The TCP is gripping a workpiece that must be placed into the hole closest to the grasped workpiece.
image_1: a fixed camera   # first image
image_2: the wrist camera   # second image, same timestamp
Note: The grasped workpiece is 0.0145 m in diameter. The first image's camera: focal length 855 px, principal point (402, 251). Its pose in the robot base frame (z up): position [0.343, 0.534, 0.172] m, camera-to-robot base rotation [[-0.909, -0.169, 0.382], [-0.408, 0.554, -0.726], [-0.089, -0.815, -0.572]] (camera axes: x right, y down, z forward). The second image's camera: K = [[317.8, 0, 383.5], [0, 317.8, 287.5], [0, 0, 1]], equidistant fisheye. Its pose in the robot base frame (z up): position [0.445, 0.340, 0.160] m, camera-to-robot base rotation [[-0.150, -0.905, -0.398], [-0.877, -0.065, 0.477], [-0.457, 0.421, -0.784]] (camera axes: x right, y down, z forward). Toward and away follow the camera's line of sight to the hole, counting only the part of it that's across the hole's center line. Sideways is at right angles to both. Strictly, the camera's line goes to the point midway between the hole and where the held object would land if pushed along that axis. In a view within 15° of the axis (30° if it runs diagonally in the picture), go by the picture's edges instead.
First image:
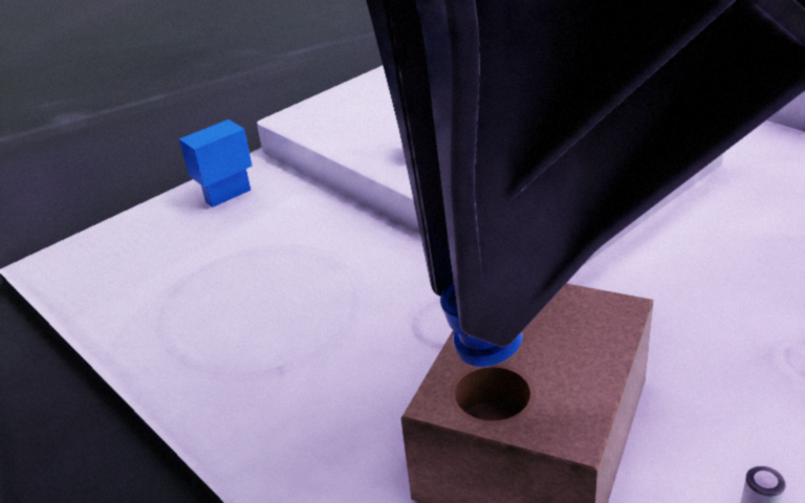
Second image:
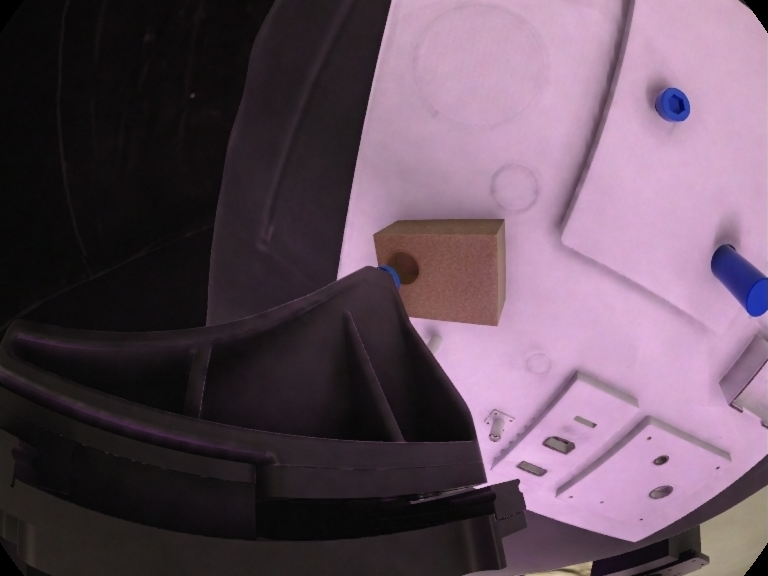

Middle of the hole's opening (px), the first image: (492, 393)
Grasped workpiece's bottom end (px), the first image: (489, 342)
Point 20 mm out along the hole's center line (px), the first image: (489, 324)
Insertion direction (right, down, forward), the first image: [0.09, 0.82, 0.57]
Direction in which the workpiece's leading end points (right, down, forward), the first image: [0.31, 0.74, 0.60]
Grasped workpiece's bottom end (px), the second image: (386, 281)
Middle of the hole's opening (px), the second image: (402, 268)
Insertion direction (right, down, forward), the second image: [0.46, -0.42, 0.78]
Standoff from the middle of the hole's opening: 15 mm
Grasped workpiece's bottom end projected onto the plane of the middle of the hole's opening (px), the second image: (401, 268)
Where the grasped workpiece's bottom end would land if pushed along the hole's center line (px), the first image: (491, 394)
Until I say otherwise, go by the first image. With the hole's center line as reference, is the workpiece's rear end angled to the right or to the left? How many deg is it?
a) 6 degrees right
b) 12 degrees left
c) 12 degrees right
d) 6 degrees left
b
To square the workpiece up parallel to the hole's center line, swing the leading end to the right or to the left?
Left
